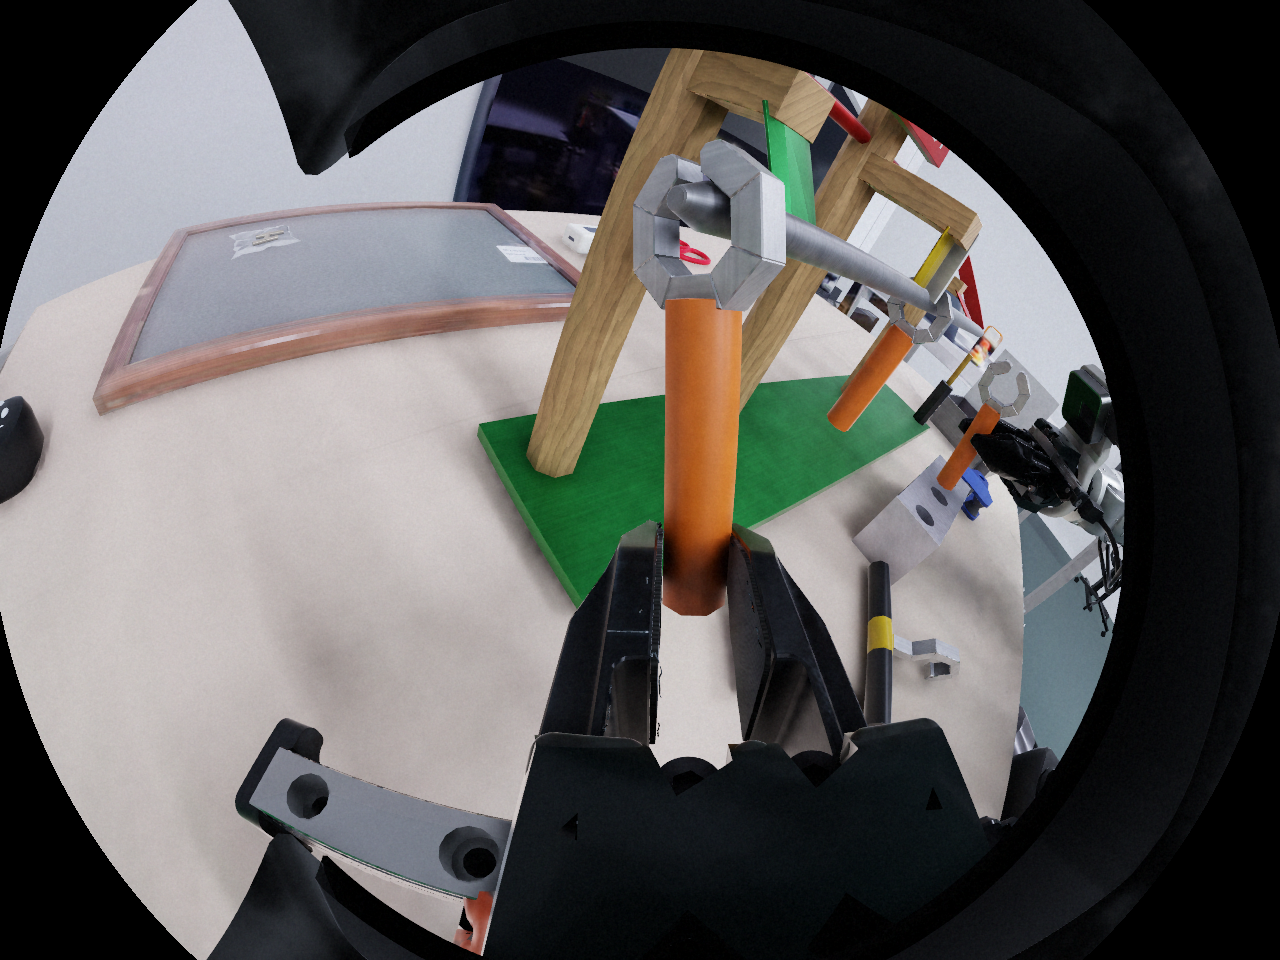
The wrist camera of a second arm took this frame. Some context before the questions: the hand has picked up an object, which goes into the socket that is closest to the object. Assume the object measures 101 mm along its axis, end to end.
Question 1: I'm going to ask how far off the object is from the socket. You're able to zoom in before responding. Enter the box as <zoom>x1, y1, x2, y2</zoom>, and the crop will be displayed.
<zoom>910, 440, 1010, 540</zoom>
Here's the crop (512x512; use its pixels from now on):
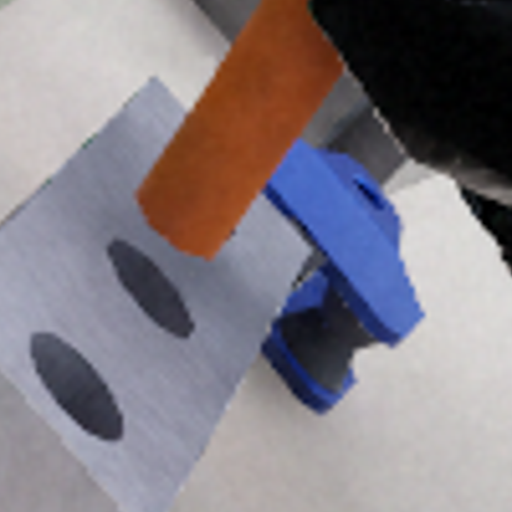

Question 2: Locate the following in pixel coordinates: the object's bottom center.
(177, 220)

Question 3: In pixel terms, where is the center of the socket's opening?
(150, 288)

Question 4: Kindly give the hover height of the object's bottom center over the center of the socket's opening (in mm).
9.6

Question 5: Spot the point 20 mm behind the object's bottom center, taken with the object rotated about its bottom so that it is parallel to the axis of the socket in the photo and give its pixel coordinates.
(269, 125)

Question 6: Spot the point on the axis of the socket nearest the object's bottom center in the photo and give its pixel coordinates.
(194, 244)

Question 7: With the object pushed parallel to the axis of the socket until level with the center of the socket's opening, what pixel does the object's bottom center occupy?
(134, 264)

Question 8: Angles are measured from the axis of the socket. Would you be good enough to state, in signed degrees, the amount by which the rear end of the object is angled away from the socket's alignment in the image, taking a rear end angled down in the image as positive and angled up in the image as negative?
-8.6°

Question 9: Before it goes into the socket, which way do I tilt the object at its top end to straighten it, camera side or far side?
Far side

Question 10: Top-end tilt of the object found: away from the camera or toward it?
The top end is tilted 9.7° toward the camera.

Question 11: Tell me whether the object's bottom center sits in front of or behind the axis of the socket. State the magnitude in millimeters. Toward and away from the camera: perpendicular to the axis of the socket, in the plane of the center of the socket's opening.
Hard to tell from this view: probably between 7.0 mm in front and 4.0 mm behind. I'd look again from closer, or from another side.

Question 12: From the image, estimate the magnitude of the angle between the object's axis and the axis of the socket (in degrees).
12.9
